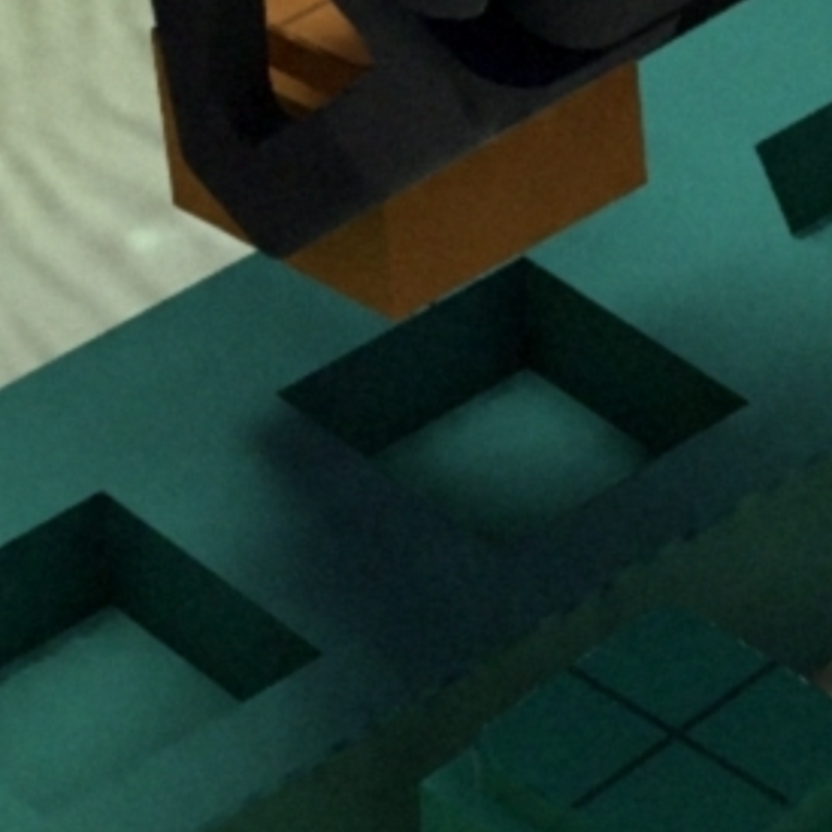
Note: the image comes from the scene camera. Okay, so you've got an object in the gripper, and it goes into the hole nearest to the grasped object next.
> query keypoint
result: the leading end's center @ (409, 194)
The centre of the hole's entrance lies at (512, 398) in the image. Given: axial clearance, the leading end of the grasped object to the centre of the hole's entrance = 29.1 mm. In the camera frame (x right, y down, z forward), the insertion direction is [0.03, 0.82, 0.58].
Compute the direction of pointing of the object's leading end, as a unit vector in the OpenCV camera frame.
[0.09, 0.86, 0.50]
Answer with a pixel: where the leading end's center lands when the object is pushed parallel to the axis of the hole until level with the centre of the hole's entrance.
(419, 438)
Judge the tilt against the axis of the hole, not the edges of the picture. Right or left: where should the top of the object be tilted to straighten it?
right
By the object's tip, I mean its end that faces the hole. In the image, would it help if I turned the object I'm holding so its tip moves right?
No
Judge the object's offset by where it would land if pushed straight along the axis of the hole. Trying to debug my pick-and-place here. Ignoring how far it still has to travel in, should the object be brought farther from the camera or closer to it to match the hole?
Farther
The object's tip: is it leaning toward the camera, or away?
toward
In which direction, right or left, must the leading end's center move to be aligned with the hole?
right
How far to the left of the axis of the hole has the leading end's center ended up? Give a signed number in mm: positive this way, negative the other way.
+9.1
